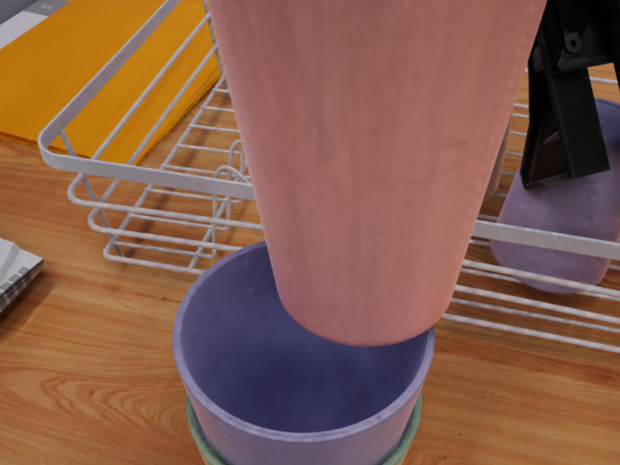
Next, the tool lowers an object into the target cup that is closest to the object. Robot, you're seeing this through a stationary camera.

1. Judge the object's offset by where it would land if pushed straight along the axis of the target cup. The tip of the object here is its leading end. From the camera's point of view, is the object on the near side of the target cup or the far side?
The far side.
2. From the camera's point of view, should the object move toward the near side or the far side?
Toward the near side.
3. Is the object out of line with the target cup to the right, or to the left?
right
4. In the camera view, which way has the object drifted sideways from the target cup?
To the right
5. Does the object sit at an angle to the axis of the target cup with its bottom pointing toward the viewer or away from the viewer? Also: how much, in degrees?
toward, 3°
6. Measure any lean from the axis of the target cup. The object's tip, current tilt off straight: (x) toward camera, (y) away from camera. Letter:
x
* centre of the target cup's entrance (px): (304, 323)
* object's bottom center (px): (364, 284)
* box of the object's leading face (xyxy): [279, 230, 451, 349]
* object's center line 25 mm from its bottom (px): (366, 228)
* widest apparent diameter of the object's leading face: 172 px
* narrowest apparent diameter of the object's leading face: 119 px
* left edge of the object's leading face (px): (278, 282)
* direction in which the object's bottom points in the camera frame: [0.01, 0.75, 0.66]
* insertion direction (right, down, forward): [-0.03, 0.71, 0.70]
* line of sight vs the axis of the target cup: 40°
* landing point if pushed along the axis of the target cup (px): (363, 289)
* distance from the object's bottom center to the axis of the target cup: 0.026 m
